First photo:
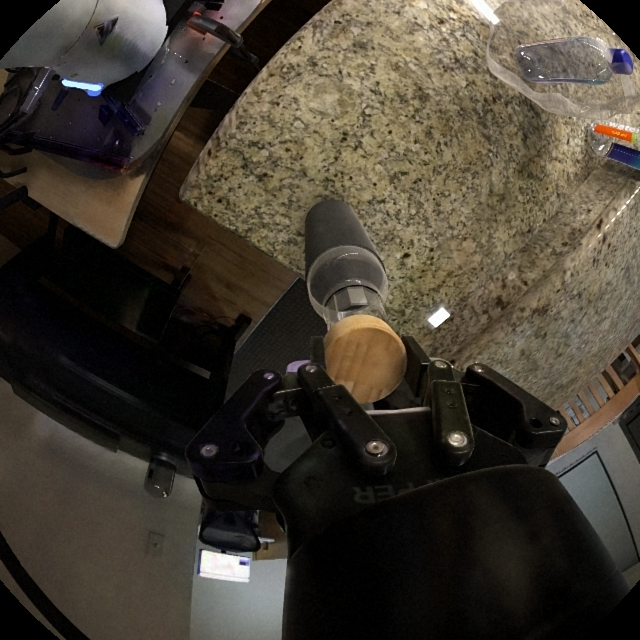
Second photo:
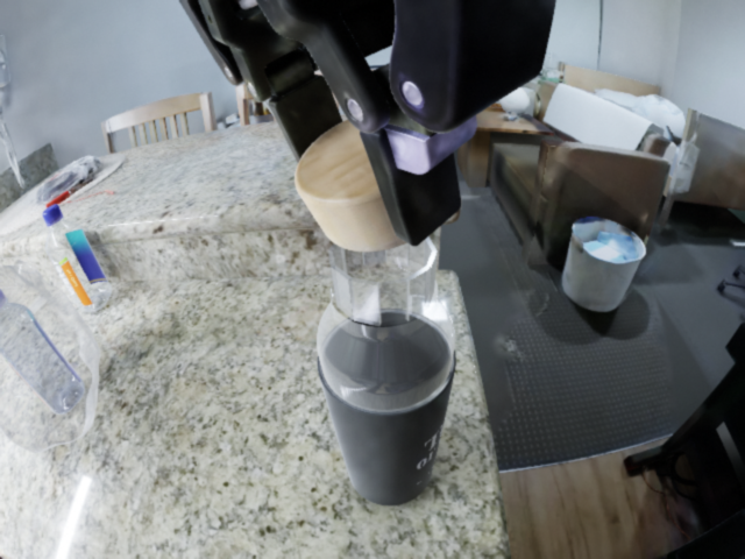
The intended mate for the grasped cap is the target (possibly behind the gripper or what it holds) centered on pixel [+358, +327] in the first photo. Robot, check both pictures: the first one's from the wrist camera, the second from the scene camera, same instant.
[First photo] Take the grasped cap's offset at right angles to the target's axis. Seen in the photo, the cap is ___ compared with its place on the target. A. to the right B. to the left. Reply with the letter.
B
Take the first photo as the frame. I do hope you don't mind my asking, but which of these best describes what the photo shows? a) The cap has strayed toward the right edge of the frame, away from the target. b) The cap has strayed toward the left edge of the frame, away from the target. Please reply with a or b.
b
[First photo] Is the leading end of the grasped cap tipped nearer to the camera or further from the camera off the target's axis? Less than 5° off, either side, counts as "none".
Further
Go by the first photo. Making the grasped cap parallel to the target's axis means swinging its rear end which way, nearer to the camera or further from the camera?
Further
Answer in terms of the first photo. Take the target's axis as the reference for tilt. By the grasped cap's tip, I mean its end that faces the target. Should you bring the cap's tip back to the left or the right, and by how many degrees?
The right, 4°
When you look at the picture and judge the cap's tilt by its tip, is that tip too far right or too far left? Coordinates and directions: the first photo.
The tip is too far left.
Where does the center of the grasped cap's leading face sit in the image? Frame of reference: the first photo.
(359, 352)
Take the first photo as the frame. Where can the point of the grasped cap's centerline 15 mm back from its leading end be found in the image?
(363, 361)
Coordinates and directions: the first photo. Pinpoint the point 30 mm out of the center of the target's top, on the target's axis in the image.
(365, 358)
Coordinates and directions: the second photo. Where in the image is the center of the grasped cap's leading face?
(385, 198)
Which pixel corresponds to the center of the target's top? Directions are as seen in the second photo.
(381, 250)
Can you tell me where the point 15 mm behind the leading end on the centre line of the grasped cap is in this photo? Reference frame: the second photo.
(371, 166)
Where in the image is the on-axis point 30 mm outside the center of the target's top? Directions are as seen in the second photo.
(378, 180)
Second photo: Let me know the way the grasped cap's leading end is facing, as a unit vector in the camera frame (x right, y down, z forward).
[0.33, 0.55, 0.76]
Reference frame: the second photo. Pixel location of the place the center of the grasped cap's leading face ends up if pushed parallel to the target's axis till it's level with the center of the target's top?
(387, 253)
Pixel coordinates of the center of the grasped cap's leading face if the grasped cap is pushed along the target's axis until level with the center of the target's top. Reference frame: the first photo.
(354, 328)
